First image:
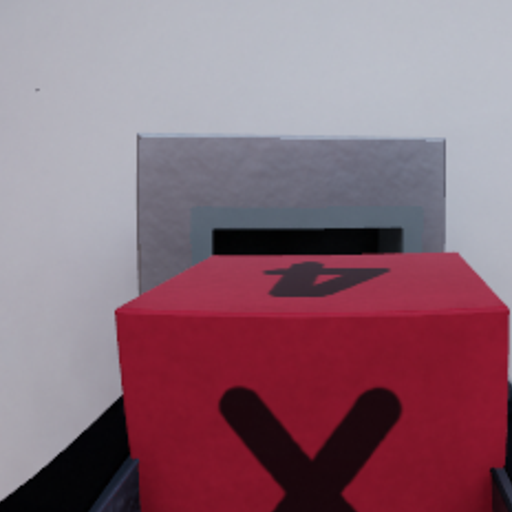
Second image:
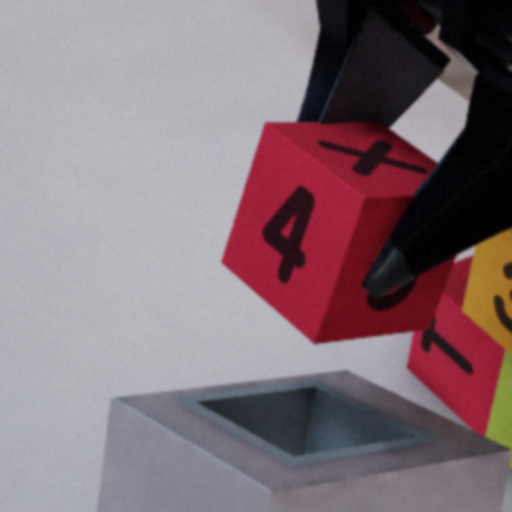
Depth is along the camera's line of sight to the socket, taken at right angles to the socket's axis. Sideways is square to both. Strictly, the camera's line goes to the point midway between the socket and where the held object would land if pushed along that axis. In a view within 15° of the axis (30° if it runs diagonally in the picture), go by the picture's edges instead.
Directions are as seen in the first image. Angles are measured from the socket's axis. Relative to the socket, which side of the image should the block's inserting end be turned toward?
Left
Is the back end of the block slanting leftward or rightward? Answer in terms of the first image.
It slants leftward.
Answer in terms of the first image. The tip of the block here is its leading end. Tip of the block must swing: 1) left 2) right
1
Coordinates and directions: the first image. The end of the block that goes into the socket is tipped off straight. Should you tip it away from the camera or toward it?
toward
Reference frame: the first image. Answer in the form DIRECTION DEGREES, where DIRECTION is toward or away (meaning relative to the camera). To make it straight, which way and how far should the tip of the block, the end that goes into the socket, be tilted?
toward 7
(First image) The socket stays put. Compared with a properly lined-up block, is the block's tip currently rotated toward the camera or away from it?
The tip is rotated 7° away from the camera.
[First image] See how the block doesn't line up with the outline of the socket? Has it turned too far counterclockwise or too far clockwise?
counterclockwise
